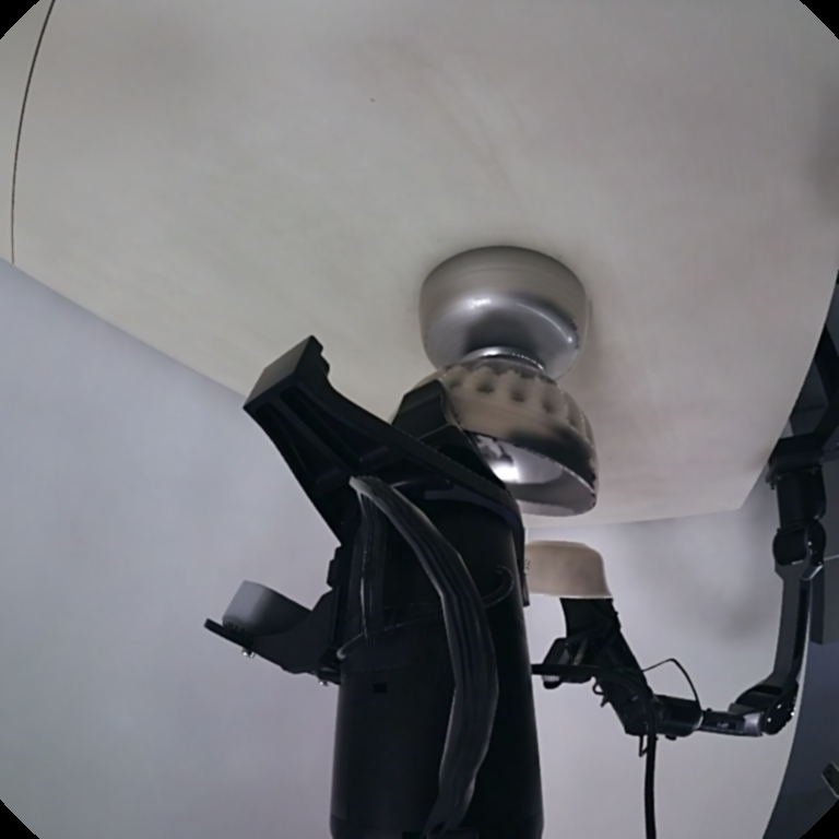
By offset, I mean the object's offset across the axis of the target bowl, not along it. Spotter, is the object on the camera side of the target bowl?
Yes
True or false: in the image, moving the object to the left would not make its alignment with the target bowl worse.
True
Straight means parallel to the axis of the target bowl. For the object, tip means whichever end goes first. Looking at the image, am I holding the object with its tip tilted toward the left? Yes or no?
No
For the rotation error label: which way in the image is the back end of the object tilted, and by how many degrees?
Left, 13.3°
